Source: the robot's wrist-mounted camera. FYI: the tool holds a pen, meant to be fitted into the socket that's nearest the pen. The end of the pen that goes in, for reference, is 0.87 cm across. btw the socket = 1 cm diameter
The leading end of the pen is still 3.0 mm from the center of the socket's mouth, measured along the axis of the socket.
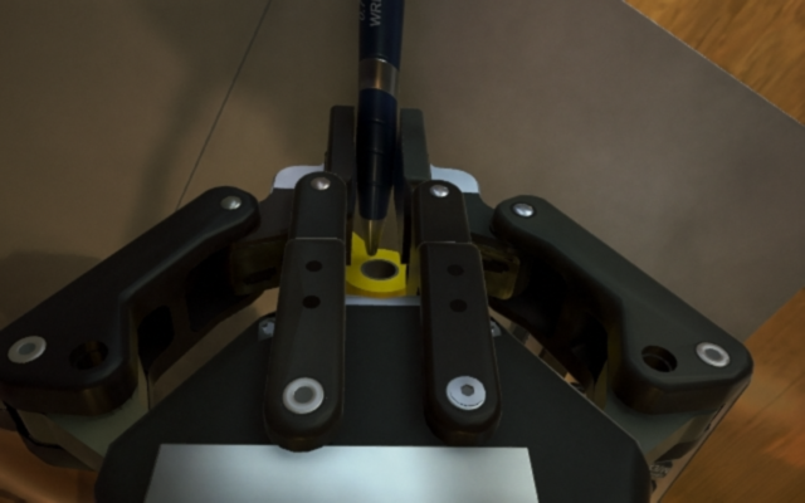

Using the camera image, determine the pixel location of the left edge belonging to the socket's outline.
(363, 268)
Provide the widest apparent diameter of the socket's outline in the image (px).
33
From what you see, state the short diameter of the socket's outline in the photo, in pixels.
18
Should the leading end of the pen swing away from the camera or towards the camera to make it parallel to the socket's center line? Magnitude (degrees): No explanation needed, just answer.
4° towards
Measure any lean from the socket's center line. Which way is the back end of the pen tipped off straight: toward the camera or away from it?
The back end is tipped toward the camera.
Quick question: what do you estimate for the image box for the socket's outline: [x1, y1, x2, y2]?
[363, 260, 396, 278]
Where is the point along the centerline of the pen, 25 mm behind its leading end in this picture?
(374, 183)
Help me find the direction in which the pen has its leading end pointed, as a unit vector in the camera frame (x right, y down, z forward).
[-0.06, 0.81, 0.59]
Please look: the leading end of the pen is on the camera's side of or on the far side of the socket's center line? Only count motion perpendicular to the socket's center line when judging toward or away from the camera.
Far side
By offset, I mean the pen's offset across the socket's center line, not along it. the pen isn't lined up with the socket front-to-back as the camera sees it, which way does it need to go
forward, toward the camera
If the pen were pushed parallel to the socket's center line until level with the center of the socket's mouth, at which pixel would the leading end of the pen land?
(371, 262)
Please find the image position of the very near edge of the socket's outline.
(379, 278)
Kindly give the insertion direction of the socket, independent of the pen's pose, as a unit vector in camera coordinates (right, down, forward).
[-0.07, 0.85, 0.52]
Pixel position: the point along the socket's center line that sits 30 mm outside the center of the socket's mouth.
(384, 180)
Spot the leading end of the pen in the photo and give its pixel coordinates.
(371, 254)
